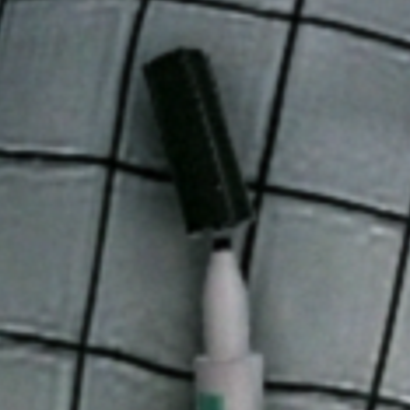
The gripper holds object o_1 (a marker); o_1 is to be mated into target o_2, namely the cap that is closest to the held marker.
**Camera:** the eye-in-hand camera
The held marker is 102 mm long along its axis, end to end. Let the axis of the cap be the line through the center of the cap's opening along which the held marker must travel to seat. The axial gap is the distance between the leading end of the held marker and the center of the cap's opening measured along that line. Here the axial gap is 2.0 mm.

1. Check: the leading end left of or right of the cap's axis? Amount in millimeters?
1 mm left
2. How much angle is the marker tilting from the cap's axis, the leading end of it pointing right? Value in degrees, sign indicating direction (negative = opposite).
11.7
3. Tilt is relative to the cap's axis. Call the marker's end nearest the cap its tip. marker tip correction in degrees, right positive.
-11.7
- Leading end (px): (221, 237)
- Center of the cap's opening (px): (221, 228)
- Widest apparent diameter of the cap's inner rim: 46 px
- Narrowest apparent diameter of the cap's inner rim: 4 px
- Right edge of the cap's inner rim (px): (243, 222)
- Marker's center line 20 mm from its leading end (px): (226, 325)
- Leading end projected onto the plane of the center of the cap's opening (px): (219, 229)
